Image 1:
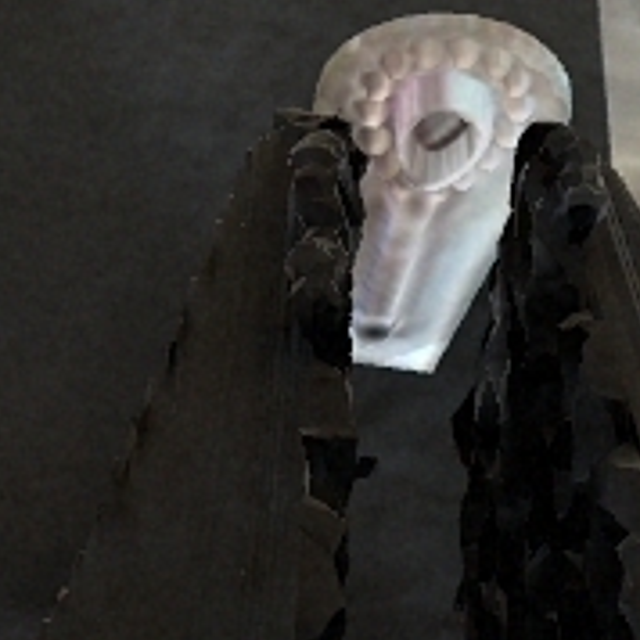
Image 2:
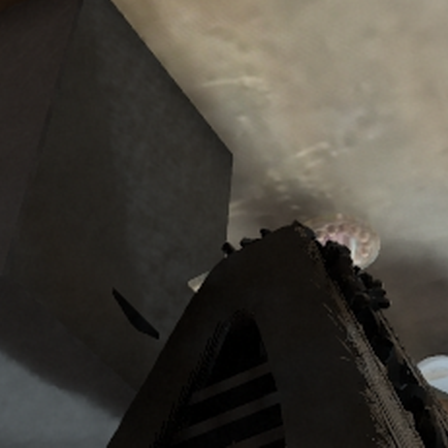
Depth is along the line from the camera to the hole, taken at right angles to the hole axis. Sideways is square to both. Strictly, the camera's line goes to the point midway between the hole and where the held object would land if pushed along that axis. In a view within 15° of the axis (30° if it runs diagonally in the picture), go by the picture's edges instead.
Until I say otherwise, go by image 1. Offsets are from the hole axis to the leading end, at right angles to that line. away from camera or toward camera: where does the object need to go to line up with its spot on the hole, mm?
toward camera, 2 mm
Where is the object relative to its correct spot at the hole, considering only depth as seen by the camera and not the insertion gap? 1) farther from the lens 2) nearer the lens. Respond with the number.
1
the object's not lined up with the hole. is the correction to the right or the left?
to the left
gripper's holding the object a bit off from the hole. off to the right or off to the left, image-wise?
to the right
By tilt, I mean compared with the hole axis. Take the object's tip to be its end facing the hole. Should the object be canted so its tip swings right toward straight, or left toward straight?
Left
